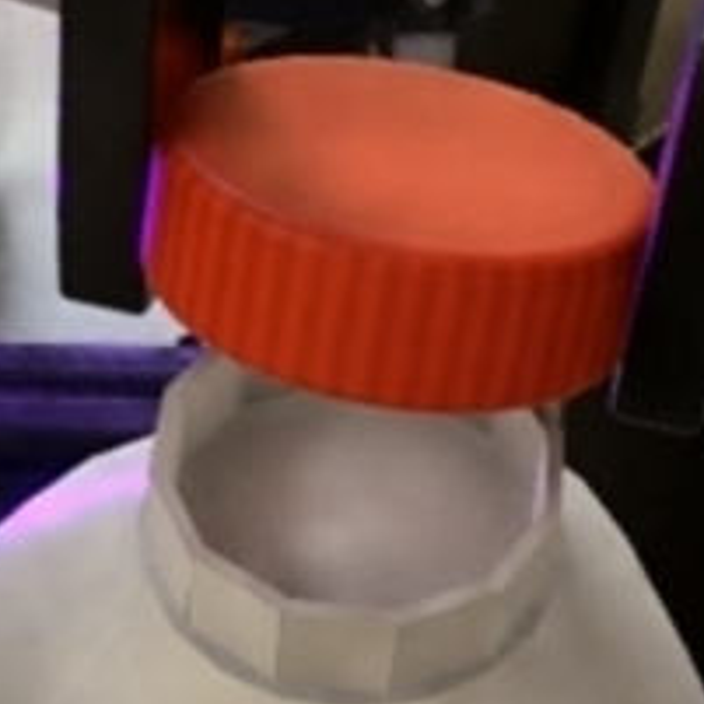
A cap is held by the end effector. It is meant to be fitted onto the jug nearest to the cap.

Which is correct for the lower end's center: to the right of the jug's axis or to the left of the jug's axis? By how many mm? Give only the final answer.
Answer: Right, 0.9 mm

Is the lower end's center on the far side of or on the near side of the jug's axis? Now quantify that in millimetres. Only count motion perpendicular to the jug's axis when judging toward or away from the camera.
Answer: Far side, 6.8 mm

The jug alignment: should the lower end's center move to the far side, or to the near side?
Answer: Near side

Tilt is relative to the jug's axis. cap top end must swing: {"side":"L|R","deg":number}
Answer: {"side":"L","deg":3}

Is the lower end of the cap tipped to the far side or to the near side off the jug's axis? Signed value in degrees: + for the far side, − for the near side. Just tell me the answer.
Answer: -19

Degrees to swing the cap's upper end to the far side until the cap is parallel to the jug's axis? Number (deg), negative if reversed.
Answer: -19
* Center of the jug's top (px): (359, 450)
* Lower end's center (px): (388, 294)
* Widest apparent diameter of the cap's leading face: 496 px
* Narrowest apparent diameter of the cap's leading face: 222 px
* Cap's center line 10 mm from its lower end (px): (409, 181)
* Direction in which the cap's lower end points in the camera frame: [-0.18, 0.89, 0.42]
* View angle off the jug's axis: 40°
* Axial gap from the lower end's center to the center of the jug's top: 11.5 mm
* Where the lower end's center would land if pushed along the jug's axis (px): (377, 389)
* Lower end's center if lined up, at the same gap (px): (370, 355)
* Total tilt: 19°
